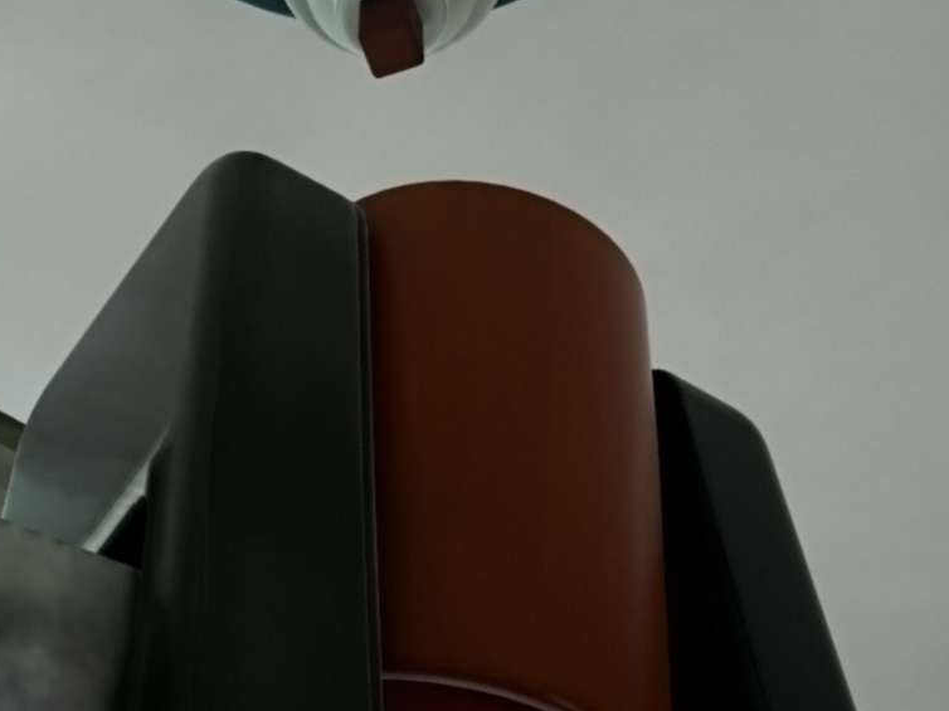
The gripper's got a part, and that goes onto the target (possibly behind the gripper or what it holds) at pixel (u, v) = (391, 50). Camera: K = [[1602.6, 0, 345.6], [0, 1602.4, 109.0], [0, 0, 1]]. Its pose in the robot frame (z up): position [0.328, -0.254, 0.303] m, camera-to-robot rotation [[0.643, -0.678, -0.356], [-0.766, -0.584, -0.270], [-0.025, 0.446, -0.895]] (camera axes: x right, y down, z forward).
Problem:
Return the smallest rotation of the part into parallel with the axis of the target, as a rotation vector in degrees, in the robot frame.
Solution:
[-5, 15, 0]
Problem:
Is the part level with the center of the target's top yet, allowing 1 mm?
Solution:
no
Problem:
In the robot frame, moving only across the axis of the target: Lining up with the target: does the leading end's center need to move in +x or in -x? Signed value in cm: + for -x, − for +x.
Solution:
0.09
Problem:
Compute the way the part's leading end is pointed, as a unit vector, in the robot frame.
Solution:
[0.26, 0.09, -0.96]
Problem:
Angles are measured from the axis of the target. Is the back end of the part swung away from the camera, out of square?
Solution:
Yes
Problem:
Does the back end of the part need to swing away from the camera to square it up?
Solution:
No
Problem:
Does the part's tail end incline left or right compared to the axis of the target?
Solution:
left
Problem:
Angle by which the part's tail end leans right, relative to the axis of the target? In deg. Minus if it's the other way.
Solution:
-7
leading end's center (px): [465, 306]
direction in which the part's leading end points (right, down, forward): [0.12, -0.65, 0.75]
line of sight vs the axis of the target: 24°
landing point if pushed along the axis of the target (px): [448, 79]
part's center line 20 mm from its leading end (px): [432, 665]
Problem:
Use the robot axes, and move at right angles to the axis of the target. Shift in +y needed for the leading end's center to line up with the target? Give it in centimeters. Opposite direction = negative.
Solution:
0.42
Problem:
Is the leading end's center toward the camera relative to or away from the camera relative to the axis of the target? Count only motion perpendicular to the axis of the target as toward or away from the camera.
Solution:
away
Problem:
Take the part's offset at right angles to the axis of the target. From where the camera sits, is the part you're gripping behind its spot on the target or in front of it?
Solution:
Behind
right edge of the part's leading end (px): [647, 315]
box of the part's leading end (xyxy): [289, 175, 648, 419]
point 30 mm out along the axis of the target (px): [391, 305]
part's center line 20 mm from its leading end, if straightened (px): [486, 586]
